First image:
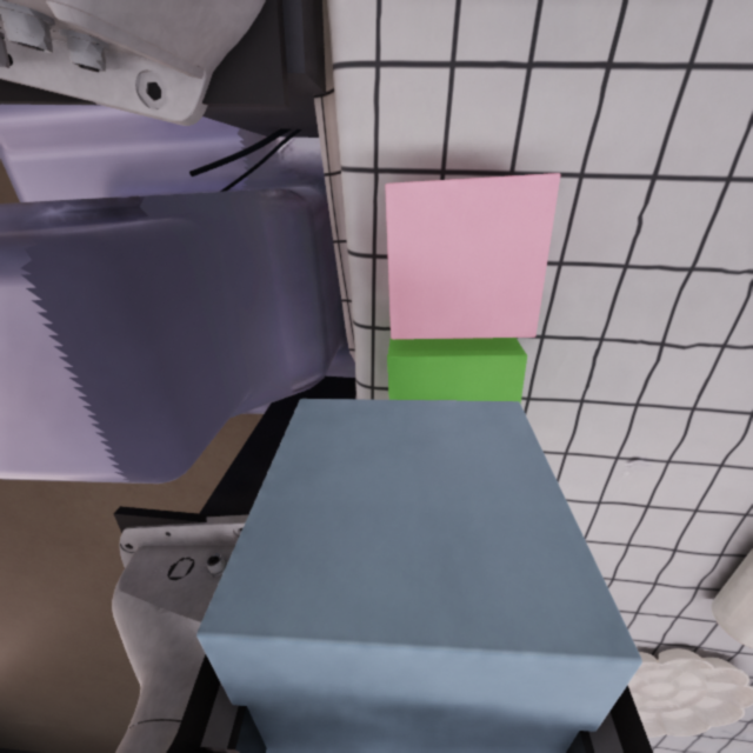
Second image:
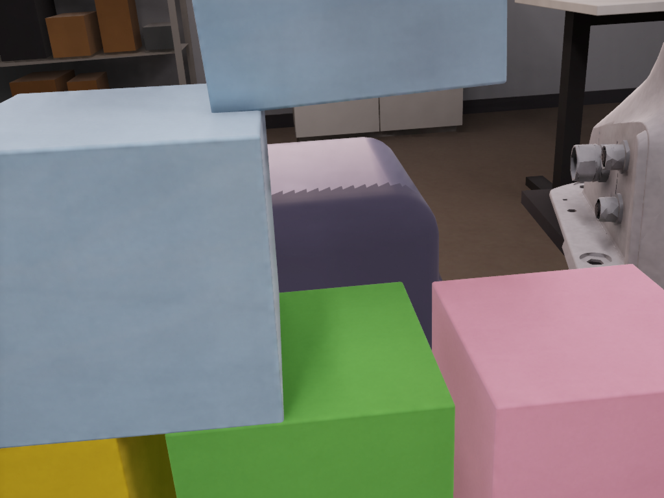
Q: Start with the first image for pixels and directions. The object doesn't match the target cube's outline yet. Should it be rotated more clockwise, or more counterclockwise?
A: It should be rotated more counterclockwise.
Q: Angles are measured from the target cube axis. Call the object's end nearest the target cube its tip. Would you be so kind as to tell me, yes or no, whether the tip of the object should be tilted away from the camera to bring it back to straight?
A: Yes
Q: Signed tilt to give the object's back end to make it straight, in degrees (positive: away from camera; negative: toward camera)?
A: -3°
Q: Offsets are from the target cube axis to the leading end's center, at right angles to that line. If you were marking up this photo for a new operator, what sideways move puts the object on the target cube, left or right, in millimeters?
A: Right, 24 mm
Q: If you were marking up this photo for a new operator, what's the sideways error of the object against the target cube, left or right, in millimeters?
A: Left, 24 mm
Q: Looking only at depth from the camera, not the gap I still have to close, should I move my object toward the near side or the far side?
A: Toward the far side.
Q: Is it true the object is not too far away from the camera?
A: Yes
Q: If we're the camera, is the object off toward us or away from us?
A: toward us
